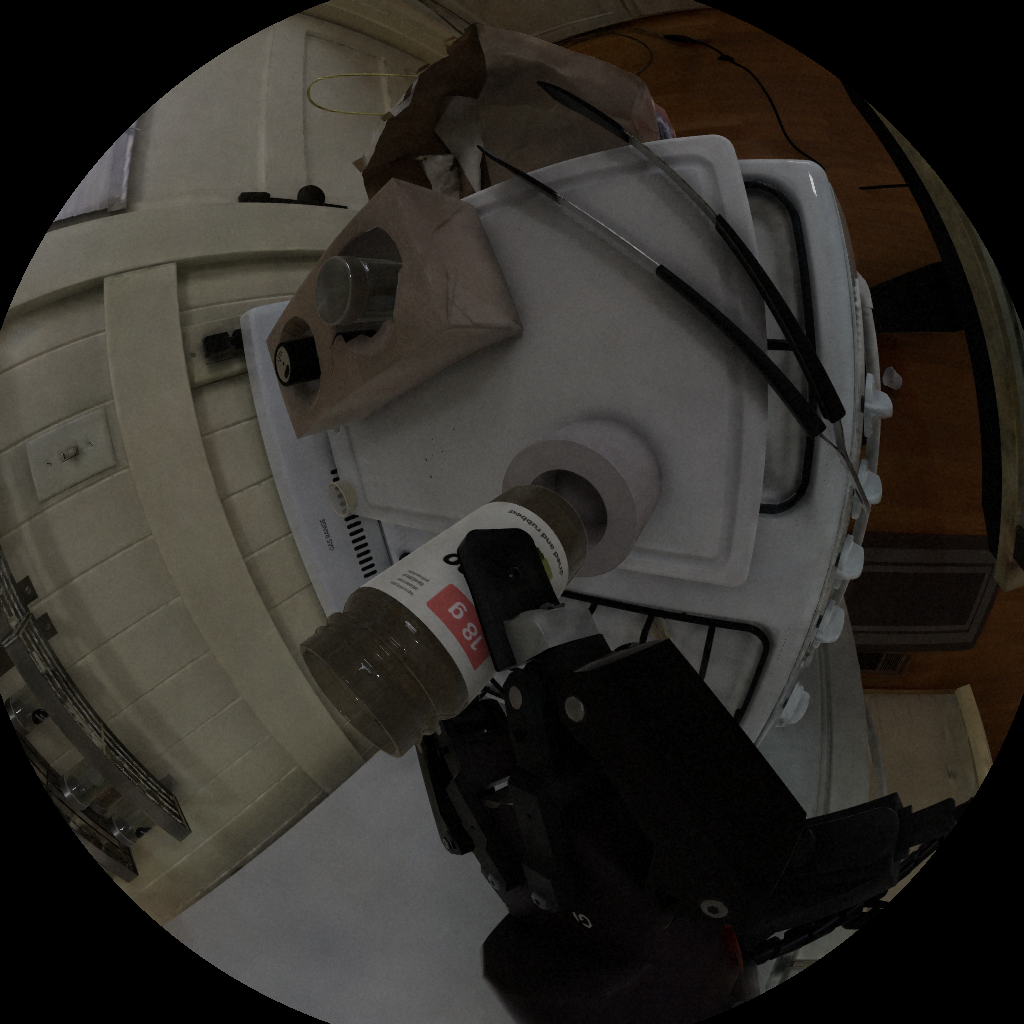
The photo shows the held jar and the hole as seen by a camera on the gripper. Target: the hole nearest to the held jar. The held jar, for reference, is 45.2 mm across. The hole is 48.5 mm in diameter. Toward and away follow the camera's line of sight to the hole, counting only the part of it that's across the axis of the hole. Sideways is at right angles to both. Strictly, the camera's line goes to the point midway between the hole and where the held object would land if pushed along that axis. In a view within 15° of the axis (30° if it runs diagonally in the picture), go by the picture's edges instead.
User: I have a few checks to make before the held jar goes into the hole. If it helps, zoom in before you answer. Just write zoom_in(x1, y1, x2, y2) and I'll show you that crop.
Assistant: zoom_in(310, 330, 730, 750)
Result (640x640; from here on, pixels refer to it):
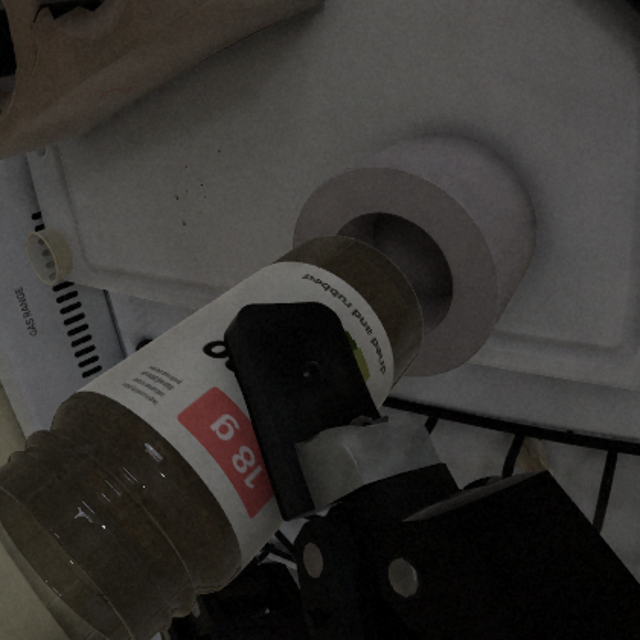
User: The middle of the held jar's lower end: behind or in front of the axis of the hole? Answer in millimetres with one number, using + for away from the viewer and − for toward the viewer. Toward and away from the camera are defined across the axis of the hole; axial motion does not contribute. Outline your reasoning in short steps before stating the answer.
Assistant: Leading end at (350, 309), hole at (387, 278)
Gap along the axis ≈ 44.2 mm
Pushed straight in, it lands at (413, 252)
Its miss has a component of 37.0 px toward the viewer
Scale that way ≈ 2.42 px/mm
Offset = 37.0 / 2.42 = 15.3 mm
So: -15.3
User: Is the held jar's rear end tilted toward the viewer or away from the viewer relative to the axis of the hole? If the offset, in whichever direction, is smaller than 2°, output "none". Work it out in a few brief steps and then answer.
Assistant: Leading end at (350, 309)
50 mm back along its center line: (237, 412)
If it were straight, that would be at (236, 411)
The difference has a component of 0.3 px toward the viewer
At about 2.61 px/mm, that's 0.3 / 2.61 = 0.1 mm
Its rear end leans asin(0.1 / 50) = 0° that way
So: none
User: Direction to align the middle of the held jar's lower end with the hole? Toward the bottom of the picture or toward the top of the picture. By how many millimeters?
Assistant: 0.7 mm down
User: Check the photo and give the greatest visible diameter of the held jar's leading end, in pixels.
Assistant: 160
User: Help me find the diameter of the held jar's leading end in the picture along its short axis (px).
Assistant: 122
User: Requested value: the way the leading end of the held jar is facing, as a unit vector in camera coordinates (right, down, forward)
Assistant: [0.53, -0.40, 0.75]
